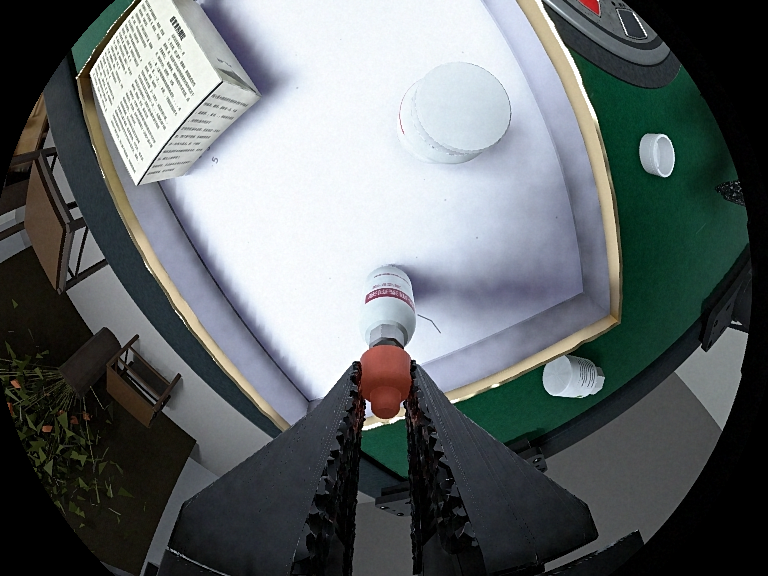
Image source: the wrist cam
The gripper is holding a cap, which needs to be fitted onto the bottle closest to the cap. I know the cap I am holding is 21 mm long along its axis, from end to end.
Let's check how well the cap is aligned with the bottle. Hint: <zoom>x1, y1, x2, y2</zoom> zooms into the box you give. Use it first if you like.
<zoom>330, 320, 460, 450</zoom>
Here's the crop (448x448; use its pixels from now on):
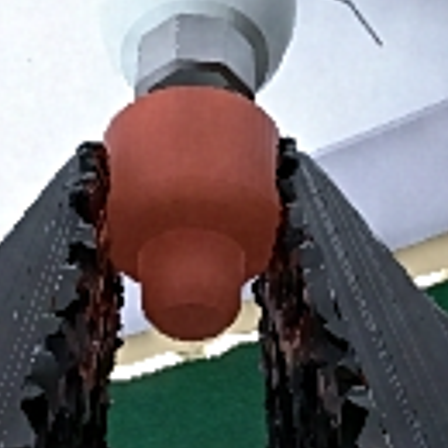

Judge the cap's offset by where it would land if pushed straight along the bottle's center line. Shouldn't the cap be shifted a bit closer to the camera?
No

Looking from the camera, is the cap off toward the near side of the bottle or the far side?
Near side

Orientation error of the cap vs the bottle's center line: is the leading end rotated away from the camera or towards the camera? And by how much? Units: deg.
5.7° towards

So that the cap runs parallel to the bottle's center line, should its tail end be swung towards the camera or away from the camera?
towards

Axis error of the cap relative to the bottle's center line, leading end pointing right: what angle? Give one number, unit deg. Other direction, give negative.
-0.1

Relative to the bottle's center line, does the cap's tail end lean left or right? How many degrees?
0.1° right
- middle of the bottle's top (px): [193, 109]
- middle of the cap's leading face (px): [192, 150]
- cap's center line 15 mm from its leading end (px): [191, 268]
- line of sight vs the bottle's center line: 39.4°
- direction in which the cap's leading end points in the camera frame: [0.01, -0.52, 0.85]
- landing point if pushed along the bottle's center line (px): [192, 95]
